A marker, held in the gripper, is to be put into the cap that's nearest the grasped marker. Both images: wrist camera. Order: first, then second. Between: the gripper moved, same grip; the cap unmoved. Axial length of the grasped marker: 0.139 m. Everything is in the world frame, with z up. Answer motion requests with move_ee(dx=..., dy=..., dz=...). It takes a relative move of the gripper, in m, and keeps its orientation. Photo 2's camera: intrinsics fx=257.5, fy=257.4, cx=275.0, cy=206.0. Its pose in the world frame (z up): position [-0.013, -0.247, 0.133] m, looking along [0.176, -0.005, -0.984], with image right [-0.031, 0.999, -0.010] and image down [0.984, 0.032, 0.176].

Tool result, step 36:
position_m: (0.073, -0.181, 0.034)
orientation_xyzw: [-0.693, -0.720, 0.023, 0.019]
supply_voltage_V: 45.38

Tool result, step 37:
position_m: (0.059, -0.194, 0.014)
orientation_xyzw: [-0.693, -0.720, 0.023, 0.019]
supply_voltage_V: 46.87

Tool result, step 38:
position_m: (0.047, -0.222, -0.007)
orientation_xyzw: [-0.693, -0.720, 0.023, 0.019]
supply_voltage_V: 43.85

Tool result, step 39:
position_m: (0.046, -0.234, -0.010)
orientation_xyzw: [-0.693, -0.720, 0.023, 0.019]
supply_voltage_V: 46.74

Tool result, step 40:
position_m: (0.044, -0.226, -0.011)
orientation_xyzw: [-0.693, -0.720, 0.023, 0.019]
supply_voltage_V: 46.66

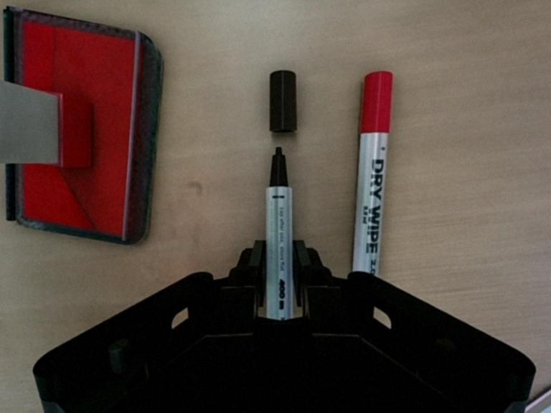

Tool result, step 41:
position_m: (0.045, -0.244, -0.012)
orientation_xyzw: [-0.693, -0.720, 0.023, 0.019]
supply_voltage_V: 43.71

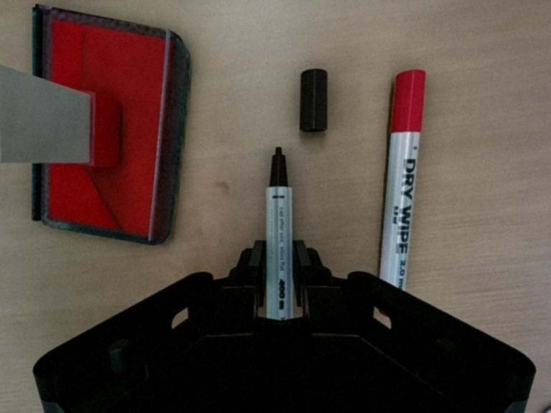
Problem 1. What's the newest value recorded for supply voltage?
43.71 V

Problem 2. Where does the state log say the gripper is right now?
(0.045, -0.244, -0.012)

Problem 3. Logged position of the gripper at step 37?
(0.059, -0.194, 0.014)
